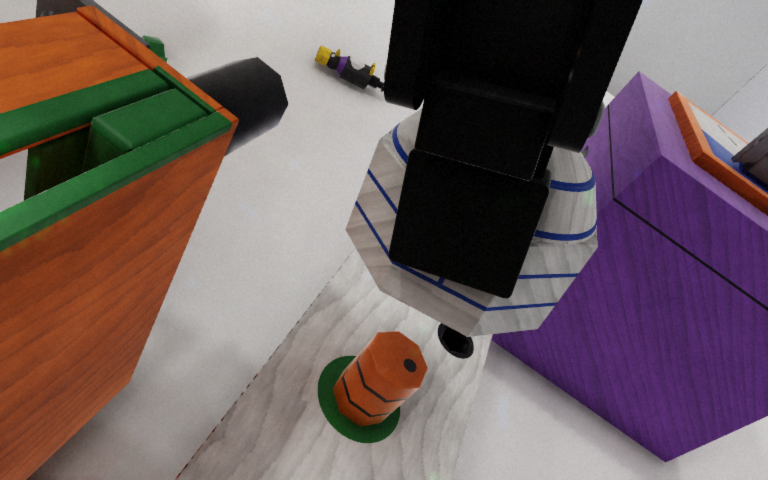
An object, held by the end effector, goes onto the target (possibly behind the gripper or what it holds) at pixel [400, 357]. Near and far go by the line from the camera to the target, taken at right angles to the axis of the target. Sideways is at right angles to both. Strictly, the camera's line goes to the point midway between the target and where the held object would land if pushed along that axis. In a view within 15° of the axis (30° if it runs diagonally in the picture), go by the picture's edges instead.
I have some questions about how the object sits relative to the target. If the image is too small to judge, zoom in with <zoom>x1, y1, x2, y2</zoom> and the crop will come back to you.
<zoom>260, 80, 590, 410</zoom>
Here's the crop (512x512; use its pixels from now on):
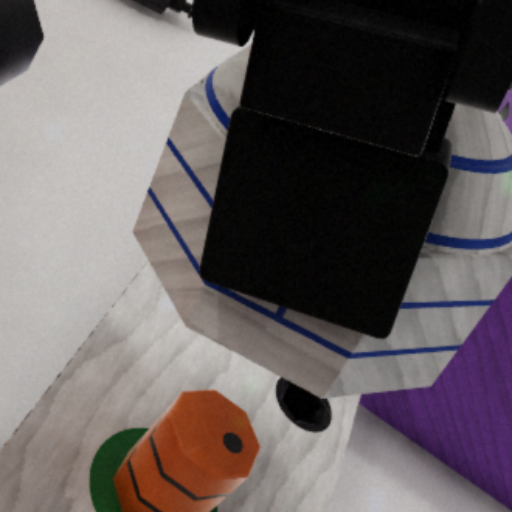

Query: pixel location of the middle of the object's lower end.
(292, 277)

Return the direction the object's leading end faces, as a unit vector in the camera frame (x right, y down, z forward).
[-0.34, 0.78, 0.53]

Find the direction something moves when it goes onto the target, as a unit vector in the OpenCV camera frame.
[-0.47, 0.64, 0.61]

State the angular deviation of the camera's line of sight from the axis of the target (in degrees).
43.5 degrees

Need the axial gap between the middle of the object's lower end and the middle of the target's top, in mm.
33.0 mm

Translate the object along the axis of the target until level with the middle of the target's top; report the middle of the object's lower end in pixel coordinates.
(170, 414)

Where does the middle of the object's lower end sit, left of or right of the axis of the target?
left

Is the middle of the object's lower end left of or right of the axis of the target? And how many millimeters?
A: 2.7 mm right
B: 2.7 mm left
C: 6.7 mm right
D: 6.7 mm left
D

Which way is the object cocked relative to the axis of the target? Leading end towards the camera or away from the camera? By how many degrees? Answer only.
towards, 2.8 degrees

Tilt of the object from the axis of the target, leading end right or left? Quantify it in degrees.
right, 11.4 degrees

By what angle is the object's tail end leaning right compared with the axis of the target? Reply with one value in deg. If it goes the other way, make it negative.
-11.4
